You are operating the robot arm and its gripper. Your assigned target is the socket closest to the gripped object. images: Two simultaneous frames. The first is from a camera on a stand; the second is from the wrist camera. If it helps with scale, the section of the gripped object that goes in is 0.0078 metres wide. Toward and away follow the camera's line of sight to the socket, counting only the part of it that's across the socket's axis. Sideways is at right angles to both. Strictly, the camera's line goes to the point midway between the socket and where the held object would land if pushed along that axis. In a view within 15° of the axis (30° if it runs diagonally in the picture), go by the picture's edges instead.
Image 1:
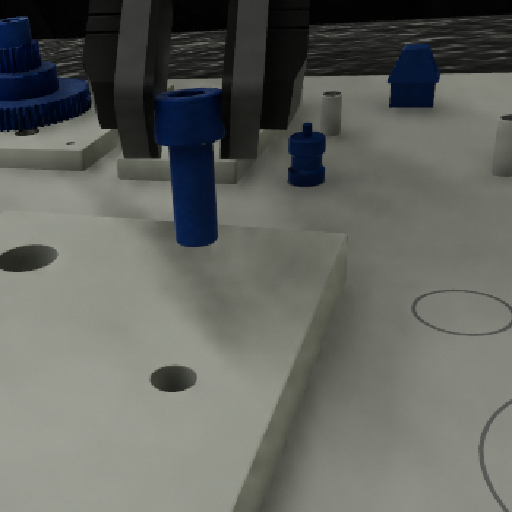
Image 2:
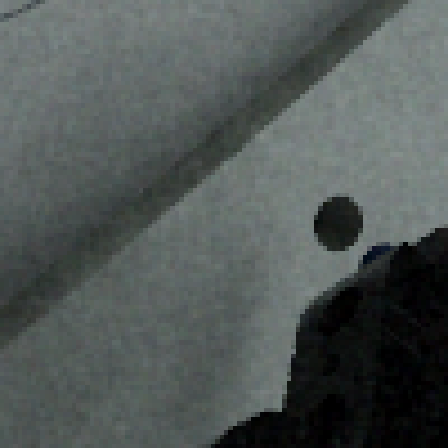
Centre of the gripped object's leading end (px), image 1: [197, 240]
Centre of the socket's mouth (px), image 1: [173, 377]
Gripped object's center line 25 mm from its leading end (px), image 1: [187, 103]
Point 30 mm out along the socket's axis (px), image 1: [162, 234]
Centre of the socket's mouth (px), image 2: [339, 223]
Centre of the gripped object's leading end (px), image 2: [380, 269]
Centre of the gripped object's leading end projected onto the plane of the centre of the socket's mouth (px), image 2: [288, 248]
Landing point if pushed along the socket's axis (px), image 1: [202, 354]
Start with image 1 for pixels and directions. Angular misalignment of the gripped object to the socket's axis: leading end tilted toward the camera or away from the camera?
Toward
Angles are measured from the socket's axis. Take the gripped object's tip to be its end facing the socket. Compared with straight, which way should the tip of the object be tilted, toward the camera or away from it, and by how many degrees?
Away from the camera, 5°
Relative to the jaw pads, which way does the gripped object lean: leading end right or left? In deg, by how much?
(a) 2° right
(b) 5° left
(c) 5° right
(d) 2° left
c
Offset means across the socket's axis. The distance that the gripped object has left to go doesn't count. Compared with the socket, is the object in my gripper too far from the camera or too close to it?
It's too far from the camera.
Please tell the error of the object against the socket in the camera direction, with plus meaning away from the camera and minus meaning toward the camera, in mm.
+8 mm
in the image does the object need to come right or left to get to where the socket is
left
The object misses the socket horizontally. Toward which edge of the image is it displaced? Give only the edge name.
right
